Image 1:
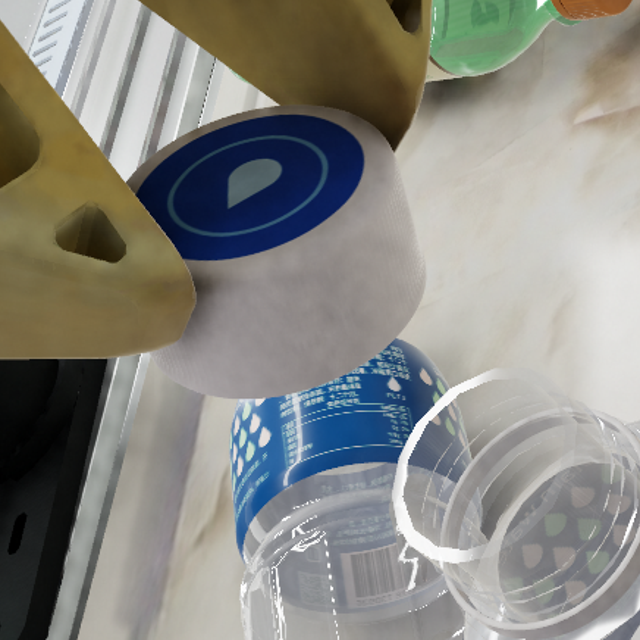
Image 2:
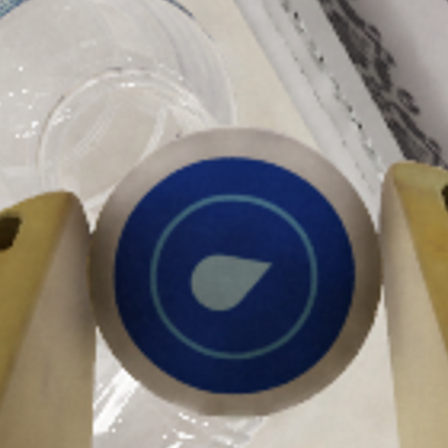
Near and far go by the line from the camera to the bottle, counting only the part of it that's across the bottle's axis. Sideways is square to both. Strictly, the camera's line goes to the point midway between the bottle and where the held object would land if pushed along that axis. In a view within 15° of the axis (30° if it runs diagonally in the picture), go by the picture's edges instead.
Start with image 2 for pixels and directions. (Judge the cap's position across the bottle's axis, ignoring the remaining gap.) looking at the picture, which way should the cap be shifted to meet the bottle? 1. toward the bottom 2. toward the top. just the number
2
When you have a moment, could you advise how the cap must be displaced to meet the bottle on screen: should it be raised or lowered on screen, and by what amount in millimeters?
Raised, 1.8 mm
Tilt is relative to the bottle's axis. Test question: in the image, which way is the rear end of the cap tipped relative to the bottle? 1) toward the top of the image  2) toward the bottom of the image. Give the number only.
1
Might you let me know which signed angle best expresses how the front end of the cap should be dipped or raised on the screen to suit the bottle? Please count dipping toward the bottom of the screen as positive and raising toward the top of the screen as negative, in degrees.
-10°
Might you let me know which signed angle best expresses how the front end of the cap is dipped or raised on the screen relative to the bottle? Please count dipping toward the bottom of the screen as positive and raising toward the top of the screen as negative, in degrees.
+10°
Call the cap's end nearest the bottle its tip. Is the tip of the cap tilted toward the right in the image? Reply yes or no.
yes
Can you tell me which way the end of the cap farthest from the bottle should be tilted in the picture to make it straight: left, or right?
Right
